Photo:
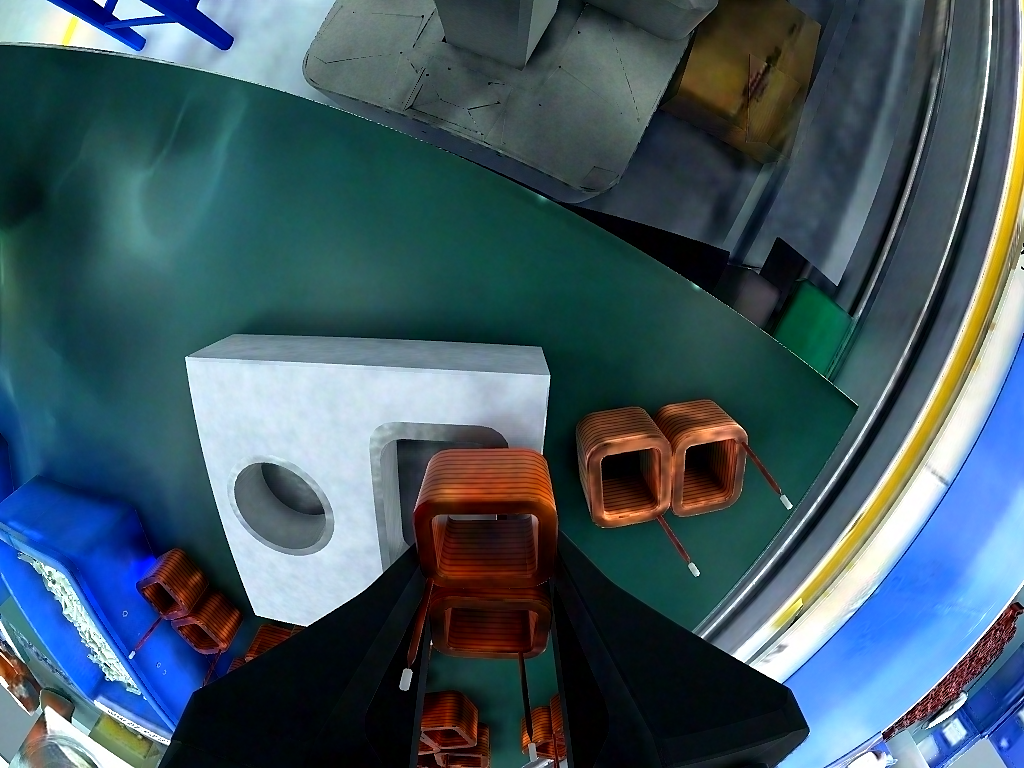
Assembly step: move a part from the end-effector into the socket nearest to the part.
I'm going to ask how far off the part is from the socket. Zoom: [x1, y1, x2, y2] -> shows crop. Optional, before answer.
[210, 238, 740, 768]
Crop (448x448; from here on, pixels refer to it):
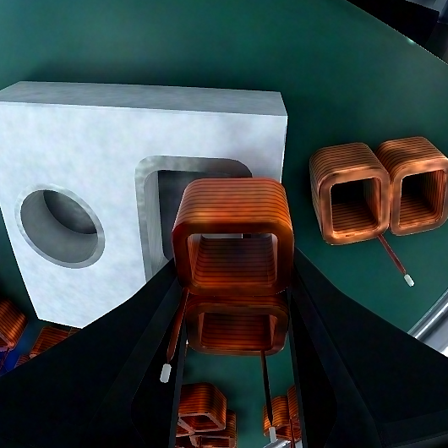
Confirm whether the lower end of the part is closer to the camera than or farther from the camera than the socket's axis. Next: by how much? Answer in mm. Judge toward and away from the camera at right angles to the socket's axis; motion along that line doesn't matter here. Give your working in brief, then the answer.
Leading end at x=237, y=250, socket at x=194, y=244
Gap along the axis ≈ 5.6 mm
Pushed straight in, it lands at x=237, y=240
Its miss has a component of 9.3 px closer to the camera
Scale that way ≈ 2.34 px/mm
Offset = 9.3 / 2.34 = 4.0 mm
So: 4.0 mm closer
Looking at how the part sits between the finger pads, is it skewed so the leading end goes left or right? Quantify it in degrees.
0°
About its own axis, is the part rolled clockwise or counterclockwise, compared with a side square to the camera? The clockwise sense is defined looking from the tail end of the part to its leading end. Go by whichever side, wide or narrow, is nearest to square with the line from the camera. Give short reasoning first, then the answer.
Across its leading end, its midline runs from x=189, y=250 to x=284, y=250
Square to the camera, that would run from x=189, y=248 to x=284, y=252
So it's rolled about 3° counterclockwise
So: counterclockwise
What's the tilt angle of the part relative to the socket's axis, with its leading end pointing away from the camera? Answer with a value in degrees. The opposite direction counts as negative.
0
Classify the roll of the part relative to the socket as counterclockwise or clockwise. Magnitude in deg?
3° counterclockwise
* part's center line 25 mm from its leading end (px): x=235, y=307
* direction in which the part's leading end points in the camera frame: [-0.02, -0.33, 0.94]
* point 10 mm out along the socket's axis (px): x=191, y=263
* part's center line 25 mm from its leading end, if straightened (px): x=235, y=307
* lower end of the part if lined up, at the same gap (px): x=192, y=254
